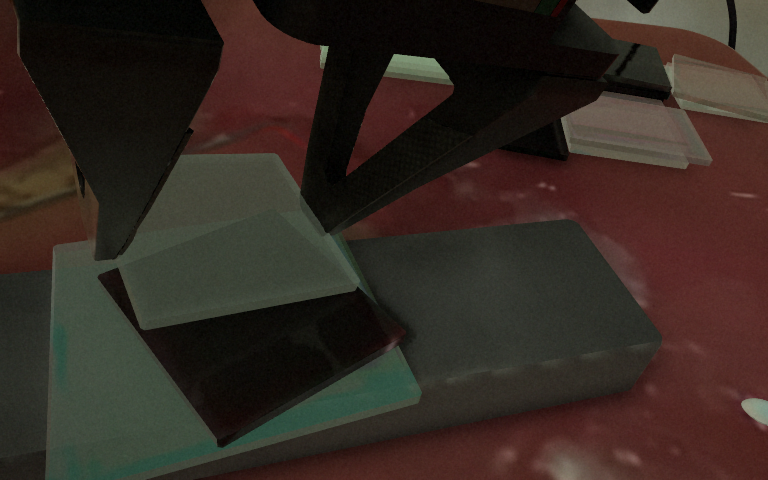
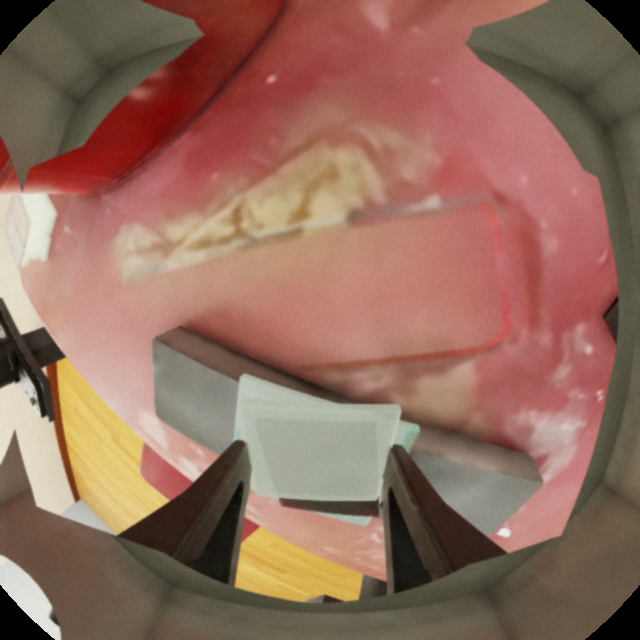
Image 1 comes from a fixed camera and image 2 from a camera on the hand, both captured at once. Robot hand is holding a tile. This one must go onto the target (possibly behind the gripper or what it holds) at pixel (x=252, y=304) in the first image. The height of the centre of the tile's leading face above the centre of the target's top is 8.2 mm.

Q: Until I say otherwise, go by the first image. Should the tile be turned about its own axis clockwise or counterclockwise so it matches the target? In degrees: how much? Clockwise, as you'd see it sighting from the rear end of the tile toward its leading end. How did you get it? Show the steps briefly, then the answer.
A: Across its leading end, its midline runs from [108, 239] to [312, 220]
Matched to the target, that would run from [115, 254] to [303, 209]
So it's rolled about 10° clockwise
=> counterclockwise, 10°
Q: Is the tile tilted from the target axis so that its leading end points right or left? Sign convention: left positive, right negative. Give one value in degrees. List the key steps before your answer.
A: Leading end at [221, 229]
10 mm back along its center line: [229, 198]
If it were straight, that would be at [219, 196]
The difference has a component of 10.2 px right
At about 4.4 px/mm, that's 10.2 / 4.4 = 2.3 mm
Its rear end leans asin(2.3 / 10) = 13° that way, so its leading end points left
=> 13
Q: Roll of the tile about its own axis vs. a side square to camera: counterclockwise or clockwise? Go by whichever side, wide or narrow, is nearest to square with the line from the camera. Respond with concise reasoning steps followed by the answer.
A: Across its leading end, its midline runs from [108, 239] to [312, 220]
Square to the camera, that would run from [110, 200] to [322, 255]
So it's rolled about 30° counterclockwise
=> counterclockwise
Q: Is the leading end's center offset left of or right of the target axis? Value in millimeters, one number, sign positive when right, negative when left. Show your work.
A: Leading end at [221, 229], target at [252, 304]
Gap along the axis ≈ 8.2 mm
Pushed straight on, it lands at [222, 253]
Its miss has a component of 28.2 px left
Scale that way ≈ 4.2 px/mm
Offset = 28.2 / 4.2 = 6.7 mm
=> -6.7
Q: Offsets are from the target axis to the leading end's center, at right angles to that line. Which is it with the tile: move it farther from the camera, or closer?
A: Move it closer to the camera, 17.9 mm.
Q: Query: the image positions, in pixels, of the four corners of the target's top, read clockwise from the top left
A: [95, 275], [273, 206], [408, 332], [220, 450]
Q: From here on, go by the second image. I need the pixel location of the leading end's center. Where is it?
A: [317, 456]
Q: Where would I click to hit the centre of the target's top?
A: [320, 476]
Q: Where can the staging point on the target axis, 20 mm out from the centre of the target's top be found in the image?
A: [308, 510]
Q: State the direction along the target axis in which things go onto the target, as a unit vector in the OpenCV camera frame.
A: [0.24, -0.25, 0.94]
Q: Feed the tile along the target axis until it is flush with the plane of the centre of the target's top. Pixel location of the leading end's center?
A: [322, 443]
